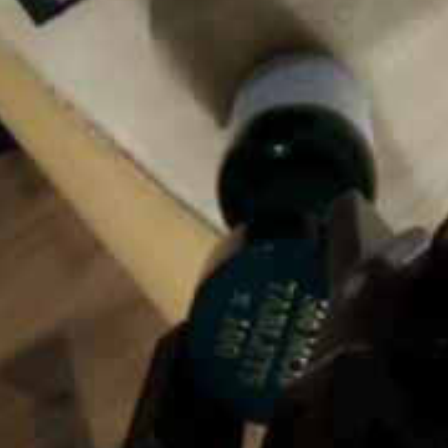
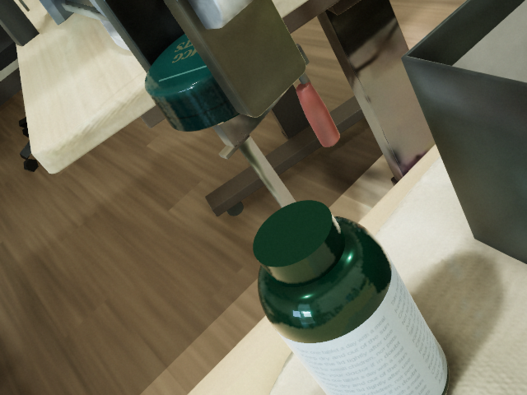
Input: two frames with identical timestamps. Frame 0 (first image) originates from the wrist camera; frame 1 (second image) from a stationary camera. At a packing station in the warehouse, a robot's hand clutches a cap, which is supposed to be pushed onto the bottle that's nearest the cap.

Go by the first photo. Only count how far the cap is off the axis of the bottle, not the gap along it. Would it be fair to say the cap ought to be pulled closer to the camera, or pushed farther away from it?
pushed
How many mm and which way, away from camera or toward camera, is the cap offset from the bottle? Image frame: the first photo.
8.3 mm toward the camera.
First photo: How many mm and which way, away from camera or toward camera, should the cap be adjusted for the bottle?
8.3 mm away from the camera.
